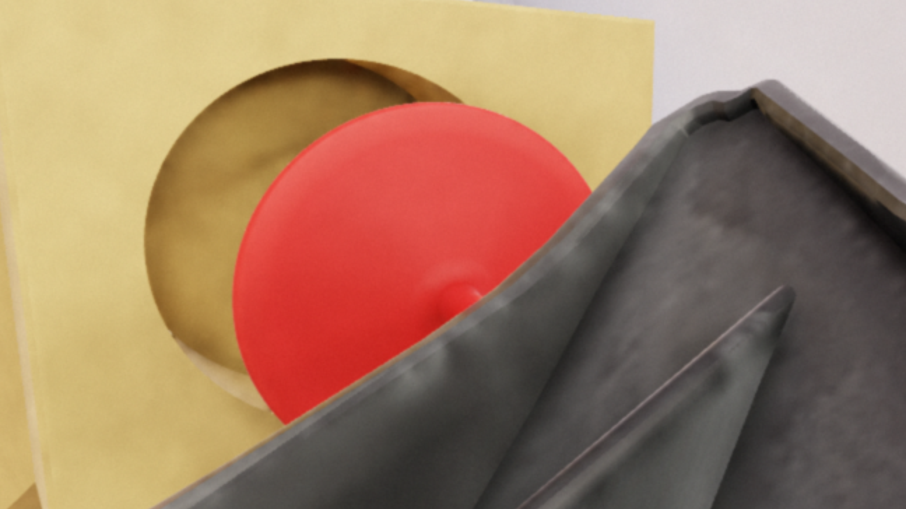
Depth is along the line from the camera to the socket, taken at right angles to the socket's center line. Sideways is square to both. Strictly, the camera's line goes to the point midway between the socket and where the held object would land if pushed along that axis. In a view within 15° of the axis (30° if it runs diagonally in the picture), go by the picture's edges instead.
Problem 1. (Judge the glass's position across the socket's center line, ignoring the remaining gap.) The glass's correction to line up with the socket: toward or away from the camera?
Toward
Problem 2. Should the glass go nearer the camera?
Yes
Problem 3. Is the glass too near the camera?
No
